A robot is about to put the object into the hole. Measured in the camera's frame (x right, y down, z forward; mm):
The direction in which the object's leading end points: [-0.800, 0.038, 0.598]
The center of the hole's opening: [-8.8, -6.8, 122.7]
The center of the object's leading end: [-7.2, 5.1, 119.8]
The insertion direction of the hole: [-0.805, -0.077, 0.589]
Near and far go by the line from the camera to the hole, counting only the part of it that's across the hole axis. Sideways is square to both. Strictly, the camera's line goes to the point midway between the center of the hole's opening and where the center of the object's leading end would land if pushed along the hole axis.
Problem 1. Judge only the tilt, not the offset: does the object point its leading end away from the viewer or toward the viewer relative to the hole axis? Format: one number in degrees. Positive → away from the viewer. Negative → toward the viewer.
1.0
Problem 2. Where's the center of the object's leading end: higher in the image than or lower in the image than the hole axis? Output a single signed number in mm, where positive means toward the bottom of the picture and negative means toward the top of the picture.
11.7
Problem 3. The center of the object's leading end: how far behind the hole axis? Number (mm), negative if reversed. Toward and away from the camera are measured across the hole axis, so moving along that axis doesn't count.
-0.7
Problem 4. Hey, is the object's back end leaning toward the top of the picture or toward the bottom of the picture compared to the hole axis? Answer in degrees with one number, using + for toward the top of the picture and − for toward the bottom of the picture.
6.6
